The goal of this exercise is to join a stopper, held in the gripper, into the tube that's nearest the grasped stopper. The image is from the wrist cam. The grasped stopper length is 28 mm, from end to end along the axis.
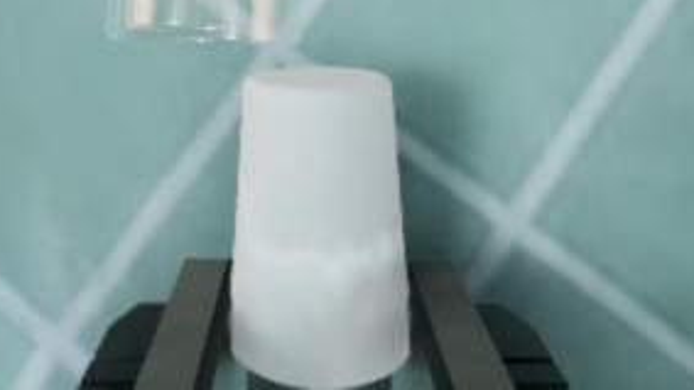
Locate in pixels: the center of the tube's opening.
x=204, y=39
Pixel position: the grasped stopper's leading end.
x=317, y=76
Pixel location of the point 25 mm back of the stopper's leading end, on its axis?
x=319, y=309
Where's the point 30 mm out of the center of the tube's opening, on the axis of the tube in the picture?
x=190, y=358
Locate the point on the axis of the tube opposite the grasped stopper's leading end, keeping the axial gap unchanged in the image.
x=203, y=72
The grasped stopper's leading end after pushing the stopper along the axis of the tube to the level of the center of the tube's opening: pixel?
x=317, y=45
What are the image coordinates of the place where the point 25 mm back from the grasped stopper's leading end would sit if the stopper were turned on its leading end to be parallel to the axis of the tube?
x=313, y=325
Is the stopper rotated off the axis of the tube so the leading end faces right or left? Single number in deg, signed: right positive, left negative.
-2
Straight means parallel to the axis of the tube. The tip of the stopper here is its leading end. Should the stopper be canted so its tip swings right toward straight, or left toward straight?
Right
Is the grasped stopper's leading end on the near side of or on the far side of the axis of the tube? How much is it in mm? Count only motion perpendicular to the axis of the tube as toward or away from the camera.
Can't tell exactly from this view: somewhere between 1.0 mm to the far side and 12.0 mm to the far side. A closer look or another angle would help.
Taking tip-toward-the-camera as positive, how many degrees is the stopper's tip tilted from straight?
10 degrees
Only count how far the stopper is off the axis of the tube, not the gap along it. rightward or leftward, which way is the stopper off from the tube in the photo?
rightward
